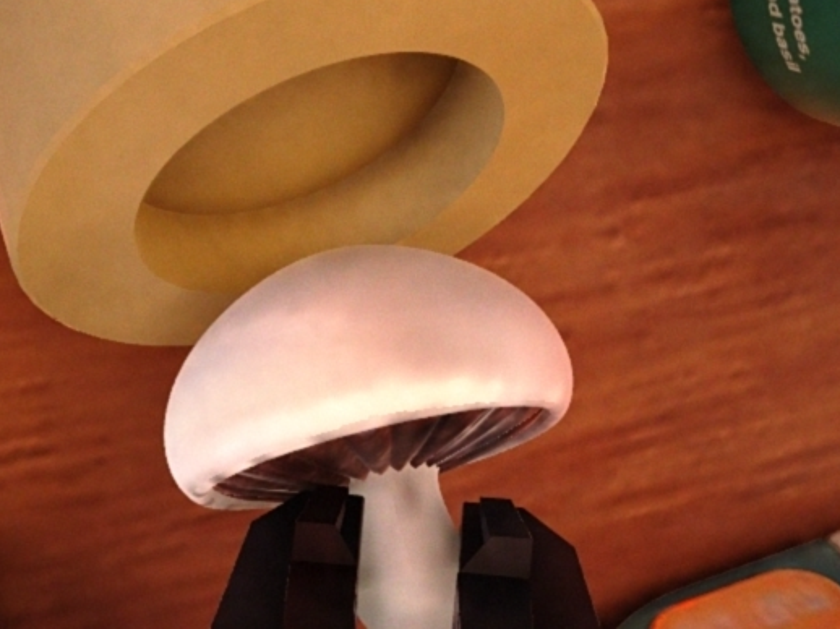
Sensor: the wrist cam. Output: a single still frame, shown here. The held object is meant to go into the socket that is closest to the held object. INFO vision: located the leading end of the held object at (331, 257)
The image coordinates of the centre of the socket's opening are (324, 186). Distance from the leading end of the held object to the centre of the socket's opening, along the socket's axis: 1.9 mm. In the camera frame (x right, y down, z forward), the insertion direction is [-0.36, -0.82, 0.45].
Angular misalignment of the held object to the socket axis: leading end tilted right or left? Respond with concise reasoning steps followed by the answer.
Leading end at (331, 257)
30 mm back along its center line: (393, 514)
If it were straight, that would be at (435, 493)
The difference has a component of 47.1 px left
At about 9.44 px/mm, that's 47.1 / 9.44 = 5.0 mm
Its tail end leans asin(5.0 / 30) = 10° that way, so its leading end points right
Final answer: right

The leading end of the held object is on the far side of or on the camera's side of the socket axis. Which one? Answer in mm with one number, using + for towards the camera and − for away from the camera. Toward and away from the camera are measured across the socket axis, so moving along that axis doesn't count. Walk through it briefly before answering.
Leading end at (331, 257), socket at (324, 186)
Gap along the axis ≈ 1.9 mm
Pushed straight in, it lands at (326, 243)
Its miss has a component of 53.0 px away from the camera
Scale that way ≈ 4.2 px/mm
Offset = 53.0 / 4.2 = 12.6 mm
Final answer: -12.6

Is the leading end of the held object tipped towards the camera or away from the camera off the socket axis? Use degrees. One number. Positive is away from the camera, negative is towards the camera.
-7
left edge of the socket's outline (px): (145, 265)
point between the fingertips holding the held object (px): (406, 554)
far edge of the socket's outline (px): (357, 263)
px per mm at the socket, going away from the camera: 4.6
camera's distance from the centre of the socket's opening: 12.8 cm
